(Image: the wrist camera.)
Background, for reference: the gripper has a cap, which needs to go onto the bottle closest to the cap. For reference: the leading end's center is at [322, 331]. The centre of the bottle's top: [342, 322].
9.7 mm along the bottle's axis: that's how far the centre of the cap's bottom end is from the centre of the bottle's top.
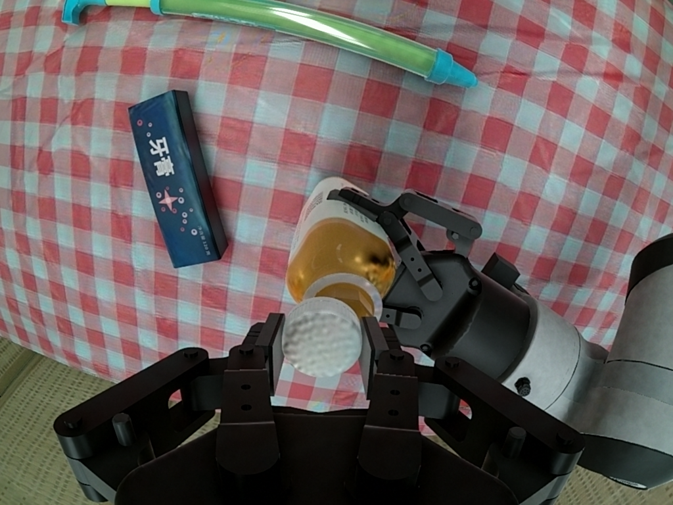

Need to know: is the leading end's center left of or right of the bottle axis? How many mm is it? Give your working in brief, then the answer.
Leading end at [322, 331], bottle at [342, 322]
Gap along the axis ≈ 9.7 mm
Pushed straight on, it lands at [322, 319]
Its miss has a component of 19.7 px left
Scale that way ≈ 2.05 px/mm
Offset = 19.7 / 2.05 = 9.6 mm
Final answer: 9.6 mm left
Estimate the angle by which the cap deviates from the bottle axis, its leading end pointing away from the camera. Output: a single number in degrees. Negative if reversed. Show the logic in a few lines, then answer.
If it were straight, the cap would be seen about 38° from end-on
It's seen about 30° from end-on
Its rear end leans 38 - 30 = 8° toward the camera, so its leading end points away from the camera
Final answer: +8
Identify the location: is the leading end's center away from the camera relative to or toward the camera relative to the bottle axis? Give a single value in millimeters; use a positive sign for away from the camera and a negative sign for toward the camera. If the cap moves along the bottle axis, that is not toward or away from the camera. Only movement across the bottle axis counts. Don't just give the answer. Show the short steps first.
Leading end at [322, 331], bottle at [342, 322]
Gap along the axis ≈ 9.7 mm
Pushed straight on, it lands at [322, 319]
Its miss has a component of 3.5 px toward the camera
Scale that way ≈ 1.65 px/mm
Offset = 3.5 / 1.65 = 2.1 mm
Final answer: -2.1
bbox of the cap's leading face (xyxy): [284, 296, 360, 362]
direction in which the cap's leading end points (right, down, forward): [-0.02, -0.30, 0.95]
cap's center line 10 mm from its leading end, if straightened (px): [321, 345]
